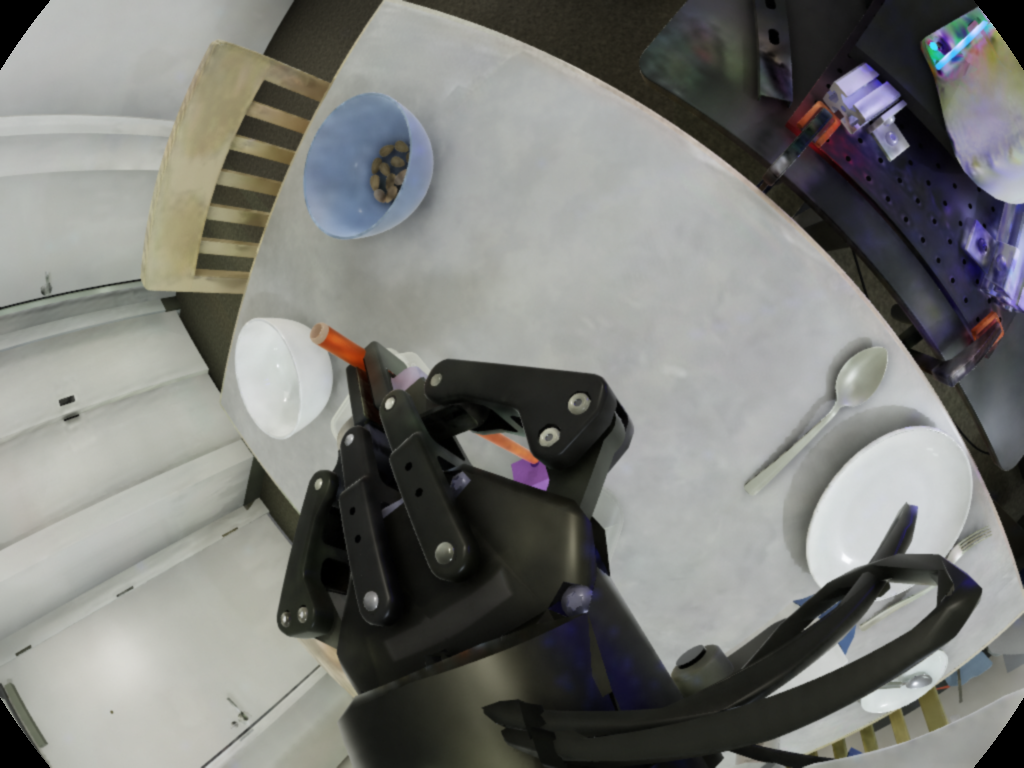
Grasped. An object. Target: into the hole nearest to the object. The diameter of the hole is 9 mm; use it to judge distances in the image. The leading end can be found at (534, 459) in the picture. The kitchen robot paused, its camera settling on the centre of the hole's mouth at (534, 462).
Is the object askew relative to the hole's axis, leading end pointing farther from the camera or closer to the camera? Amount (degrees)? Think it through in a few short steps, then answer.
If it were straight, the object would be seen about 39° from end-on
It's seen about 23° from end-on
Its tail end leans 39 - 23 = 16° closer to the camera, so its leading end points farther from the camera
Answer: 16 degrees farther
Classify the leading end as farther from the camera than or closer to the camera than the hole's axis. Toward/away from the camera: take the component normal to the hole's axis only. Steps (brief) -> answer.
Leading end at (534, 459), hole at (534, 462)
Gap along the axis ≈ 10.6 mm
Pushed straight in, it lands at (541, 463)
Its miss has a component of 5.9 px closer to the camera
Scale that way ≈ 0.93 px/mm
Offset = 5.9 / 0.93 = 6.3 mm
Answer: Closer
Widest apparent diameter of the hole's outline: 11 px
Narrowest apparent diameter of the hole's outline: 8 px
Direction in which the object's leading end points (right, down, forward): [0.39, 0.35, 0.85]
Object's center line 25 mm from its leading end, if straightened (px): (516, 448)
